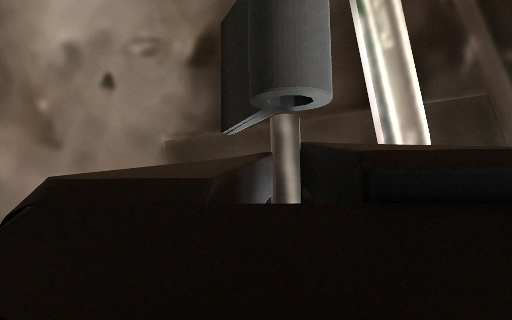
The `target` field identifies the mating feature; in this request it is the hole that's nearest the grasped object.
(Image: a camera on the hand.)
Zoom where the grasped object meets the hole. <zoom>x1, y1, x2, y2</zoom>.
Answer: <zoom>230, 90, 390, 250</zoom>
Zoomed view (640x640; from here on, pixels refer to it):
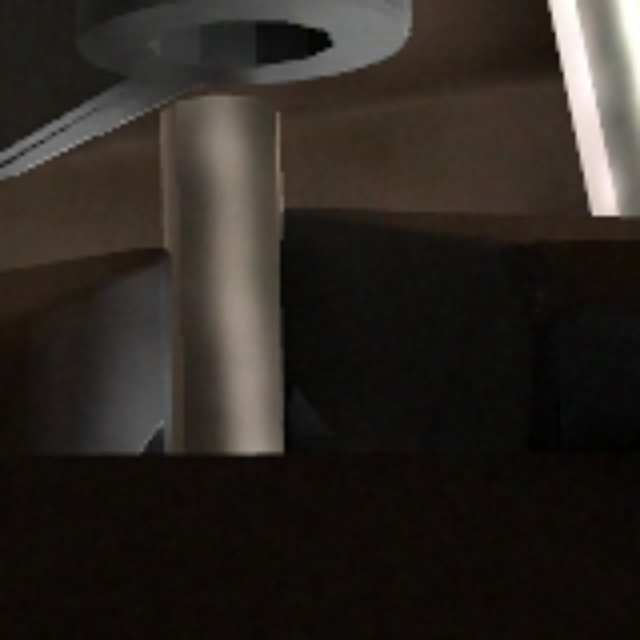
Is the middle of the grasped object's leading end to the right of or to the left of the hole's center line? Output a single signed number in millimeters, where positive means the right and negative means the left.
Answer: -1.5
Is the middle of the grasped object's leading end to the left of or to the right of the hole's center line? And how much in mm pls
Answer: Left, 1.5 mm
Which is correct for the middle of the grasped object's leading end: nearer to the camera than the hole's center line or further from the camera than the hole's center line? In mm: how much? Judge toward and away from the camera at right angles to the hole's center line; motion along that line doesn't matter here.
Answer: Further, 8.6 mm
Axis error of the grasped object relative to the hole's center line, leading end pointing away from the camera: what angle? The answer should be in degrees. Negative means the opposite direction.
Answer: 4.6
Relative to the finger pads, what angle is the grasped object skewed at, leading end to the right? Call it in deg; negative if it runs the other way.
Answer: -1.2
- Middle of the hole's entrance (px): (241, 44)
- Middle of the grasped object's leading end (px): (219, 112)
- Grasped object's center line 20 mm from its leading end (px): (228, 406)
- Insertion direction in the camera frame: [-0.01, -0.99, 0.14]
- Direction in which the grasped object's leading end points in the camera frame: [-0.02, -0.98, 0.22]
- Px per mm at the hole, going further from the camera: 4.2
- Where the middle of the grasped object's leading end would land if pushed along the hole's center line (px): (218, 79)
